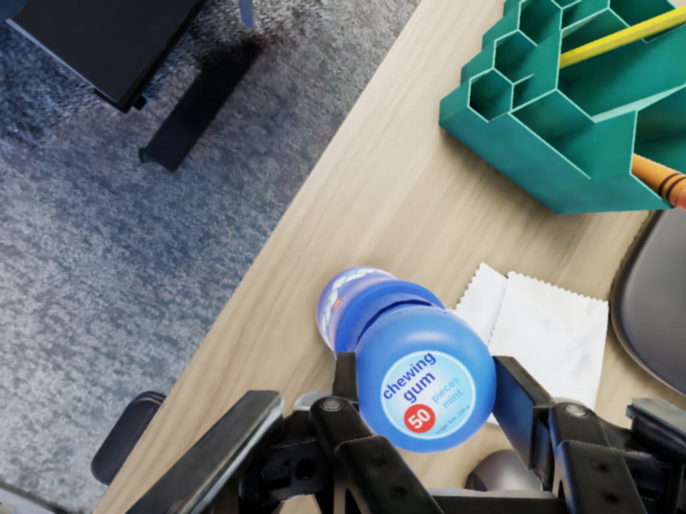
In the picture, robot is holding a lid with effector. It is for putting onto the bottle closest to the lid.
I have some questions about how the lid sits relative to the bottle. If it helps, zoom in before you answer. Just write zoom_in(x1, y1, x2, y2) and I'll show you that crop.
zoom_in(310, 220, 550, 460)
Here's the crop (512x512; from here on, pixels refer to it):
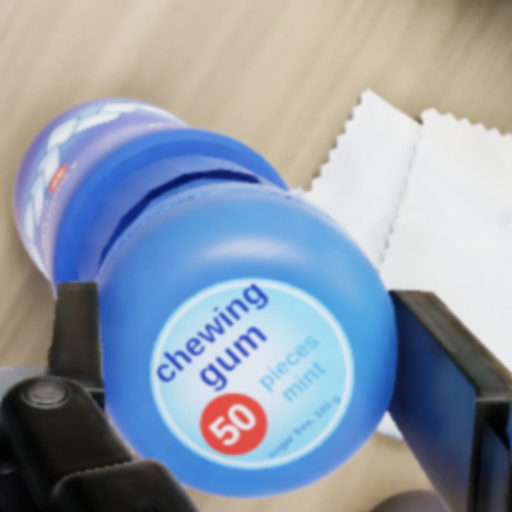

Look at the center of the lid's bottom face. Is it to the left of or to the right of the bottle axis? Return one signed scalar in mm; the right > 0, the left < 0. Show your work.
Leading end at (233, 322), bottle at (215, 287)
Gap along the axis ≈ 6.6 mm
Pushed straight on, it lands at (221, 311)
Its miss has a component of 6.6 px to the right
Scale that way ≈ 4.94 px/mm
Offset = 6.6 / 4.94 = 1.3 mm
So: 1.3

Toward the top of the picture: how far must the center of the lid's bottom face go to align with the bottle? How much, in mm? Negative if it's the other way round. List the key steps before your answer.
Leading end at (233, 322), bottle at (215, 287)
Gap along the axis ≈ 6.6 mm
Pushed straight on, it lands at (221, 311)
Its miss has a component of 23.8 px toward the bottom of the picture
Scale that way ≈ 5.07 px/mm
Offset = 23.8 / 5.07 = 4.7 mm
So: 4.7

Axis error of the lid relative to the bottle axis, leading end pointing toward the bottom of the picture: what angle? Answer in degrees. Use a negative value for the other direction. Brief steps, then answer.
Leading end at (233, 322)
20 mm back along its center line: (249, 374)
If it were straight, that would be at (275, 363)
The difference has a component of 9.8 px toward the bottom of the picture
At about 5.91 px/mm, that's 9.8 / 5.91 = 1.7 mm
Its rear end leans asin(1.7 / 20) = 5° that way, so its leading end points toward the top of the picture
So: -5

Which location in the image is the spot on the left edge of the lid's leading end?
(87, 317)

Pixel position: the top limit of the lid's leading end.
(236, 180)

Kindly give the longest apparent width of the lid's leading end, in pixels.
290

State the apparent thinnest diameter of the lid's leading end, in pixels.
275

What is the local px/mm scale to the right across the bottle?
5.0

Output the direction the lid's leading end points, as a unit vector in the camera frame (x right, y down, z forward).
[0.04, -0.16, 0.99]
